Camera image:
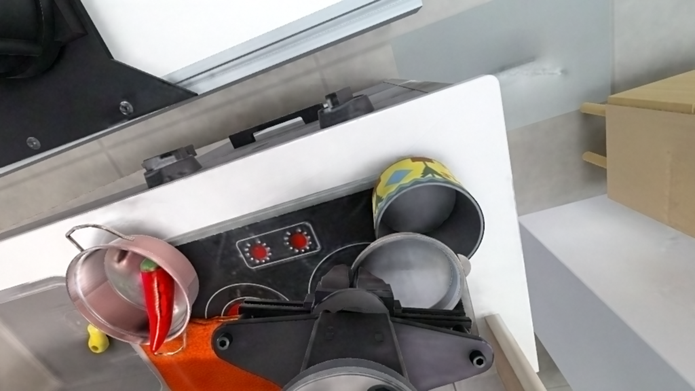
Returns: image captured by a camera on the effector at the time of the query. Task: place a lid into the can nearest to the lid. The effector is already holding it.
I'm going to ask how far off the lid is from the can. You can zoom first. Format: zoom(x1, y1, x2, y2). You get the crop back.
zoom(300, 131, 560, 391)
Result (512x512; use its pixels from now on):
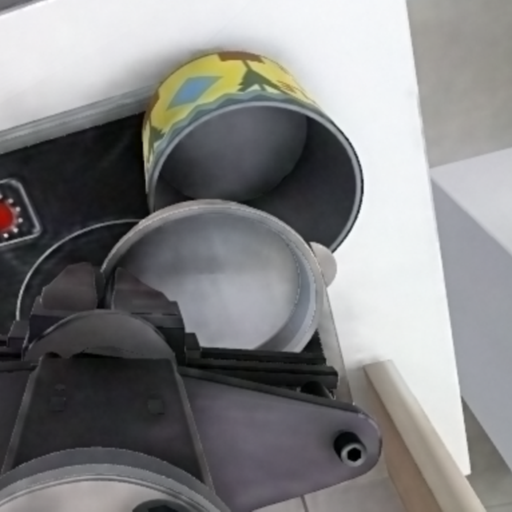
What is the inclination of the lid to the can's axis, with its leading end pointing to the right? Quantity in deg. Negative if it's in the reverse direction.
-1
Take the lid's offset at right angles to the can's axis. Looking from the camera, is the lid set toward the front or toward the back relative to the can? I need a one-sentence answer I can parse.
It is set toward the back.
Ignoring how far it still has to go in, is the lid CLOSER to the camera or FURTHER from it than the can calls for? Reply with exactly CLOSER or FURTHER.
FURTHER
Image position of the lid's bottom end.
[203, 283]
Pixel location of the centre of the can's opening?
[253, 199]
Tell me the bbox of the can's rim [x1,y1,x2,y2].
[155, 107, 355, 280]
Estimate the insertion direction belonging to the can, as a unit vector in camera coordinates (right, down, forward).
[0.05, -0.38, 0.92]
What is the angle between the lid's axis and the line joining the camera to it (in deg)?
38
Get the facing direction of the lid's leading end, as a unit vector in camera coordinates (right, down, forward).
[0.04, -0.37, 0.93]
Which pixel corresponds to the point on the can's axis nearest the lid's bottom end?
[260, 214]
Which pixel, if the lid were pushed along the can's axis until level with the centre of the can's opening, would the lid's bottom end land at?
[200, 266]
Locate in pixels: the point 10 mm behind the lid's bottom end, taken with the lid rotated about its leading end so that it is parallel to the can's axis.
[208, 306]
